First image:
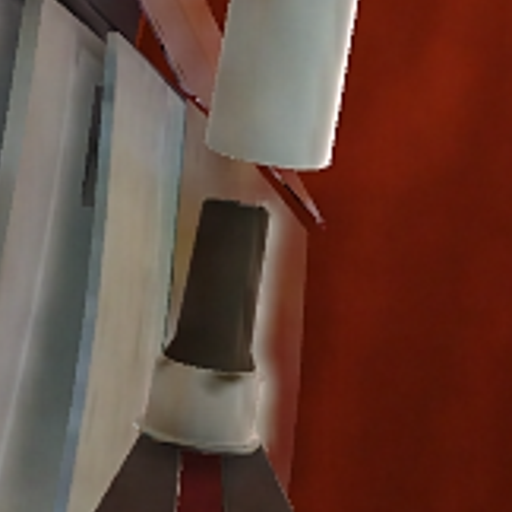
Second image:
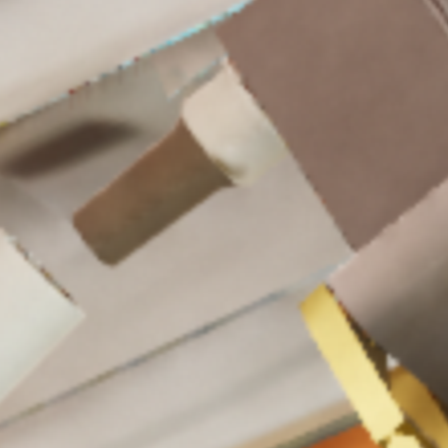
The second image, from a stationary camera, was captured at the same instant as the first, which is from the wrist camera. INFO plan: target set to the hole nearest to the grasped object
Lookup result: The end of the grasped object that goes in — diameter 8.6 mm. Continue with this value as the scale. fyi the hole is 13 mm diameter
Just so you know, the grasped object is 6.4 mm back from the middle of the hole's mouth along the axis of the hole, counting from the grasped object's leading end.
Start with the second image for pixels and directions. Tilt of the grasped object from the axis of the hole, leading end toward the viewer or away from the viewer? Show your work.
If it were straight, the grasped object would be seen about 87° from end-on
It's seen about 82° from end-on
Its back end leans 87 - 82 = 5° toward the viewer, so its leading end points away from the viewer
So: away
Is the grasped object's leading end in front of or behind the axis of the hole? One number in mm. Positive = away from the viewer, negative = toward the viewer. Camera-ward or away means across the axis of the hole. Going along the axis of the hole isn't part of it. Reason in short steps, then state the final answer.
The second image: leading end at (89, 243), hole at (42, 271)
The first image: leading end at (237, 203), hole at (266, 153)
Let g be the gap along the axis, d the offset away from the second image's camera, and s the offset to the right in the second image
s ≈ 1.7 mm
In the second image it looks 6.5 mm out along the axis: 1.0 g + 0.06 d = 6.5
In the first image it looks -2.5 mm across the axis (right is positive): -0.78 d - 0.62 s = -2.5
Solving: g = 6.4 mm, d = 1.9 mm
So: 1.9
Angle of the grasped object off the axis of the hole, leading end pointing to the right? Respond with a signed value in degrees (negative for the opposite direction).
-7
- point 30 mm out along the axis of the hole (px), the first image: (226, 397)
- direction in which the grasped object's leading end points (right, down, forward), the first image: [0.17, -0.98, 0.07]
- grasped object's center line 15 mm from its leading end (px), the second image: (186, 167)
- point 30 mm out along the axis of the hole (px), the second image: (216, 95)
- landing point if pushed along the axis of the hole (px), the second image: (53, 280)
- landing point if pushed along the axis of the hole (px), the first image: (245, 150)
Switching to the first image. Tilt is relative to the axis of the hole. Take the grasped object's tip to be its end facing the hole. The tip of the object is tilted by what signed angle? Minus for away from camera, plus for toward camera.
-9°
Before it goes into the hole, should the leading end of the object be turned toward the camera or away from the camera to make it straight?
toward
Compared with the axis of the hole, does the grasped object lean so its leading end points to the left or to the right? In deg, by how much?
right, 1°
